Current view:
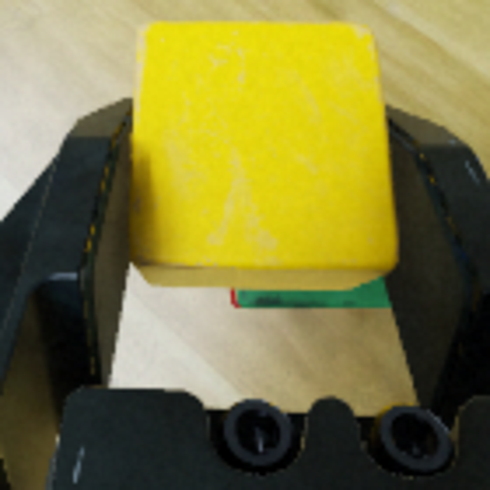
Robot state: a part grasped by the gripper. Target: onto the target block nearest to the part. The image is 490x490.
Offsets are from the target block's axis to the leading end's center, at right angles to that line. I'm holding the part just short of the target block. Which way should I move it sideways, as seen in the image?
Right.
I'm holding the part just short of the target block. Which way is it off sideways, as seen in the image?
Left.
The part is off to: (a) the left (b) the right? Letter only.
a
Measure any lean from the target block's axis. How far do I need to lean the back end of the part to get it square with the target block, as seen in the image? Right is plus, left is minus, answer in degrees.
-2°
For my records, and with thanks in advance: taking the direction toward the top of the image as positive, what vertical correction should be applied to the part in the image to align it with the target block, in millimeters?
-5 mm
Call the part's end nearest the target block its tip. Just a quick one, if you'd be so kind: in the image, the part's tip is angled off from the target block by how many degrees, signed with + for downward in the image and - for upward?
+8°
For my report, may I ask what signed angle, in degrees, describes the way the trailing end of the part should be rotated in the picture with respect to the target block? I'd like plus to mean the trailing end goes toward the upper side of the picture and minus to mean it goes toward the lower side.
-8°
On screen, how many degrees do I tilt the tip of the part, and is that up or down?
8°, up
